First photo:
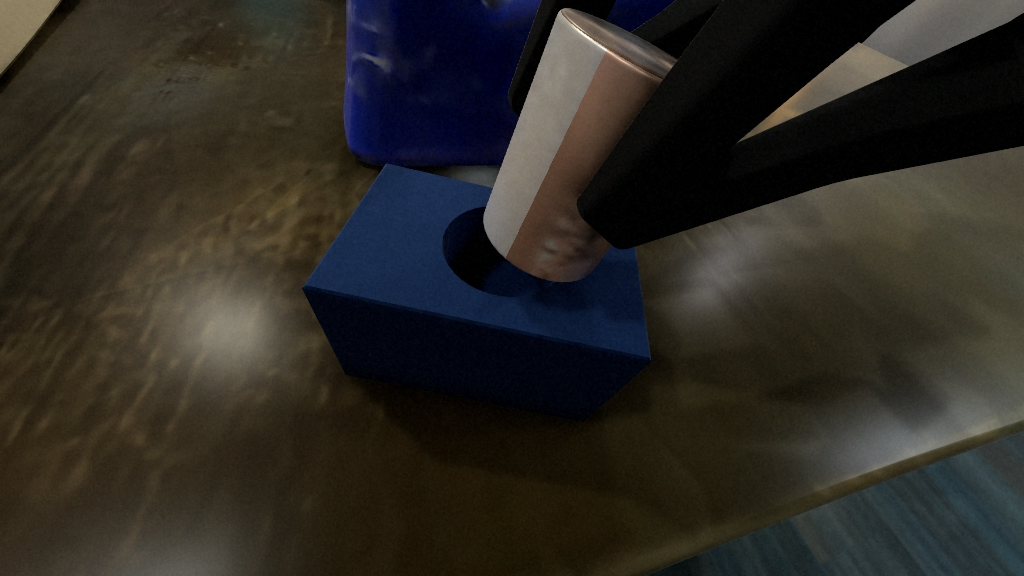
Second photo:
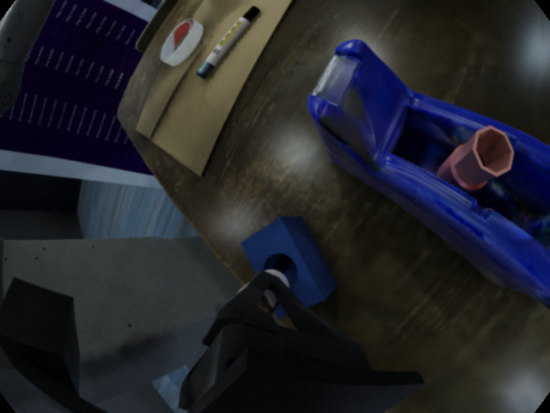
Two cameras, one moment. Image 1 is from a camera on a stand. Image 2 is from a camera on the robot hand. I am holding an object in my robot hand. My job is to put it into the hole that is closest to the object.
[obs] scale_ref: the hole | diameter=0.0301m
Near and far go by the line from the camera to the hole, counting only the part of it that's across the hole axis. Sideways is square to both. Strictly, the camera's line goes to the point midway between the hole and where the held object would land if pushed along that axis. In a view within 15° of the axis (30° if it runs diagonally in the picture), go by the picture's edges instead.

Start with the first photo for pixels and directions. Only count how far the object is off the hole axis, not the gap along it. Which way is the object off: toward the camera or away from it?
Toward the camera, 4 mm.

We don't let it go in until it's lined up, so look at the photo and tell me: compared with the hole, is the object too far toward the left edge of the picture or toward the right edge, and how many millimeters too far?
Toward the right edge, 7 mm

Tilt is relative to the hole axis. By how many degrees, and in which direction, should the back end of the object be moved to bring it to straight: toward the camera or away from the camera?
5.9°, toward the camera

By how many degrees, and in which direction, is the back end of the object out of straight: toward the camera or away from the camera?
5.9°, away from the camera

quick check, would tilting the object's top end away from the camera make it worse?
yes

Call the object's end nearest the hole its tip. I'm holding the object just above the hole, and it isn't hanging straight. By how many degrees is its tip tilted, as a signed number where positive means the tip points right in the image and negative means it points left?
-9.3°

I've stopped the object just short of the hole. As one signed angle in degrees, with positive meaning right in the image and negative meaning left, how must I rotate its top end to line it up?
-9.3°

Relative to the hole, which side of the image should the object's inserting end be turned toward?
Right
